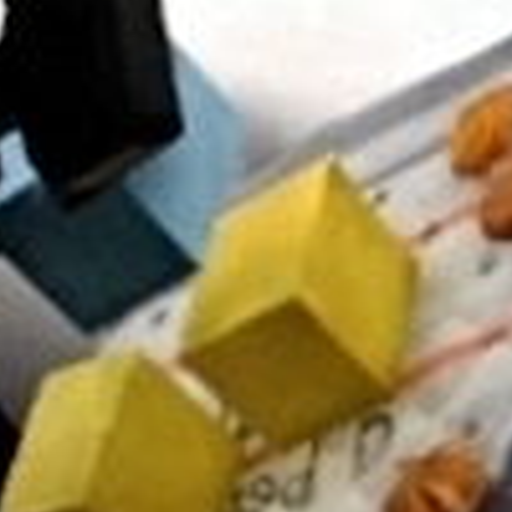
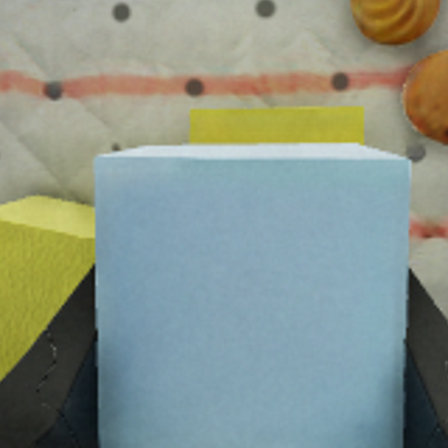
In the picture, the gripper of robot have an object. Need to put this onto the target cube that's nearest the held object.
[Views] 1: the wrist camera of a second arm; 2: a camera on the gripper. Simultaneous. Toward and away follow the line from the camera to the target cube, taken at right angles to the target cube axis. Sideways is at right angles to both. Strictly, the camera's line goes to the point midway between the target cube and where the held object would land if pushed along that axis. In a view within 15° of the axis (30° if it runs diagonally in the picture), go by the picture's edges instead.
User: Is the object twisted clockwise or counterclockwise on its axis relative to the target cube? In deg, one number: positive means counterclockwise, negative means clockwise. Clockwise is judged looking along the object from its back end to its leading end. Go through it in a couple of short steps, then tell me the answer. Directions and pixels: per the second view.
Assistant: Across its leading end, its midline runs from (148, 246) to (356, 248)
Matched to the target cube, that would run from (148, 246) to (356, 248)
So it's rolled about 0°
=> 0

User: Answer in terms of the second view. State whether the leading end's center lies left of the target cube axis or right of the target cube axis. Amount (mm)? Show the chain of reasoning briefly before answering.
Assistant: Leading end at (251, 247), target cube at (275, 193)
Gap along the axis ≈ 34.0 mm
Pushed straight on, it lands at (252, 228)
Its miss has a component of 23.3 px left
Scale that way ≈ 2.86 px/mm
Offset = 23.3 / 2.86 = 8.1 mm
=> 8.1 mm left

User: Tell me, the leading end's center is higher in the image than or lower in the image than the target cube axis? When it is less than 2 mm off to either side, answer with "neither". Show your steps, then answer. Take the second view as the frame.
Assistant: Leading end at (251, 247), target cube at (275, 193)
Gap along the axis ≈ 34.0 mm
Pushed straight on, it lands at (252, 228)
Its miss has a component of 35.5 px down in the image
Scale that way ≈ 2.83 px/mm
Offset = 35.5 / 2.83 = 12.5 mm
=> Lower
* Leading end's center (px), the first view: (165, 229)
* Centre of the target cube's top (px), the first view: (250, 255)
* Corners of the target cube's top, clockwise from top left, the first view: (210, 220), (332, 153), (297, 293), (172, 360)
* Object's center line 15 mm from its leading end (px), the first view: (137, 200)
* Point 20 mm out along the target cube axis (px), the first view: (215, 217)
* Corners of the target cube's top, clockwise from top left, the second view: (187, 106), (365, 105), (363, 280), (188, 278)
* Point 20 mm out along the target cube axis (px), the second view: (277, 199)
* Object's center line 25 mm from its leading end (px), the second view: (250, 269)
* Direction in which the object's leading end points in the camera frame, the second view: [0.05, -0.08, 1.00]
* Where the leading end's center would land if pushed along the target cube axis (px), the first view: (227, 293)
